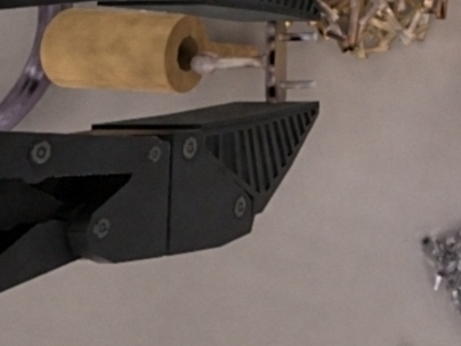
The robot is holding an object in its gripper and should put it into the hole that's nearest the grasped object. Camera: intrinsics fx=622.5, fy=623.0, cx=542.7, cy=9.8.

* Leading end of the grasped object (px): (194, 63)
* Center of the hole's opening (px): (187, 53)
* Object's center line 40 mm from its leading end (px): (316, 60)
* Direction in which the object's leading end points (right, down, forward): [-1.00, 0.03, 0.07]
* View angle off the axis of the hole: 60°
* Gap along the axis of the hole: 2 mm
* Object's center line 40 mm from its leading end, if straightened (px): (319, 70)
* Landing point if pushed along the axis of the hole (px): (187, 63)
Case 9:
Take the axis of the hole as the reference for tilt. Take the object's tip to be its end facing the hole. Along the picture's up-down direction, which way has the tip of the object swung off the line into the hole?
Downward
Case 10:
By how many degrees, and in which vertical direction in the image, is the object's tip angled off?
5° down
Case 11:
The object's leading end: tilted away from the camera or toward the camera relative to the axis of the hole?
Away
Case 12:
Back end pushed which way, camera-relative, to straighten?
Away from the camera.
